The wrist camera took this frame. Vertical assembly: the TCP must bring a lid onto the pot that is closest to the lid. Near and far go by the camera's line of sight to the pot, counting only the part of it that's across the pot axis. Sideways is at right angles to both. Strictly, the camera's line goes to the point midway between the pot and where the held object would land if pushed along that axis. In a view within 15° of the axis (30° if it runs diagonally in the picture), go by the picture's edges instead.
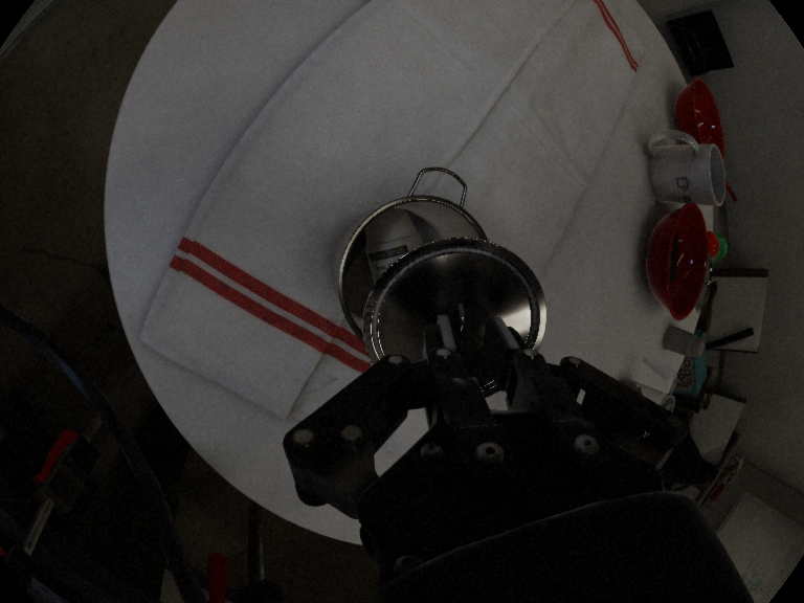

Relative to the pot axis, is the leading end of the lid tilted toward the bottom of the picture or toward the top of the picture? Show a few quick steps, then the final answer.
Leading end at [456, 329]
10 mm back along its center line: [459, 338]
If it were straight, that would be at [466, 334]
The difference has a component of 5.9 px toward the bottom of the picture
At about 1.97 px/mm, that's 5.9 / 1.97 = 3.0 mm
Its rear end leans asin(3.0 / 10) = 17° that way, so its leading end points toward the top of the picture
=> up

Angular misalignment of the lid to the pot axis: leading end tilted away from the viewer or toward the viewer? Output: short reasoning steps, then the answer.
Leading end at [456, 329]
10 mm back along its center line: [459, 338]
If it were straight, that would be at [466, 334]
The difference has a component of 3.3 px toward the viewer
At about 1.6 px/mm, that's 3.3 / 1.6 = 2.1 mm
Its rear end leans asin(2.1 / 10) = 12° that way, so its leading end points away from the viewer
=> away

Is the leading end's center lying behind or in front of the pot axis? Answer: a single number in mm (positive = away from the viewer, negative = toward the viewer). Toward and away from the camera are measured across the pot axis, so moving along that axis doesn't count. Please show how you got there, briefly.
Leading end at [456, 329], pot at [424, 281]
Gap along the axis ≈ 20.4 mm
Pushed straight on, it lands at [440, 318]
Its miss has a component of 32.3 px away from the viewer
Scale that way ≈ 1.55 px/mm
Offset = 32.3 / 1.55 = 20.8 mm
=> +20.8

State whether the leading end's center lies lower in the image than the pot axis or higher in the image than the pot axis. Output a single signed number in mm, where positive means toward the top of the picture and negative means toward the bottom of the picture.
-14.4

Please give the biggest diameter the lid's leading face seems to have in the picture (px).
160 px

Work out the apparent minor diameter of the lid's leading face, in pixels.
141 px

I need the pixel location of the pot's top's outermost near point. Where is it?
[348, 239]

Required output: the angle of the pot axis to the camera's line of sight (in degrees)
25 degrees

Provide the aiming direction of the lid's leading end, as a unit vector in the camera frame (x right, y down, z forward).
[0.02, -0.38, 0.92]
